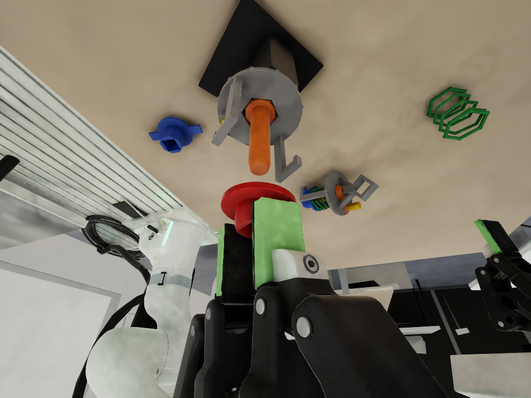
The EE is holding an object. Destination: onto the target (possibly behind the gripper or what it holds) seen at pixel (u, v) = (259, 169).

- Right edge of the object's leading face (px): (296, 205)
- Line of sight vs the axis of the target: 46°
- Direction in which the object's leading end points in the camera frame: [0.04, -0.83, 0.55]
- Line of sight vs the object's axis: 58°

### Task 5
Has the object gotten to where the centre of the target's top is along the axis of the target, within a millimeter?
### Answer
No
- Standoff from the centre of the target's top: 25.1 mm
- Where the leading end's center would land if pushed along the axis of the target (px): (259, 169)

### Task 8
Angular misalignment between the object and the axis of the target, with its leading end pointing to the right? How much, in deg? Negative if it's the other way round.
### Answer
2

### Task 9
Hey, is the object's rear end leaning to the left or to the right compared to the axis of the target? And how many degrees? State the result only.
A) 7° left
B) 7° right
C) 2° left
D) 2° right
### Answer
C

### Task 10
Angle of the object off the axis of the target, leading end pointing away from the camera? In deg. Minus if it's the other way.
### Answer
-3

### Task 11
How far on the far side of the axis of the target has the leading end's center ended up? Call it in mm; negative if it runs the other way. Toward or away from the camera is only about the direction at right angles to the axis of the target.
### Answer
0.2
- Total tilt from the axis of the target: 4°
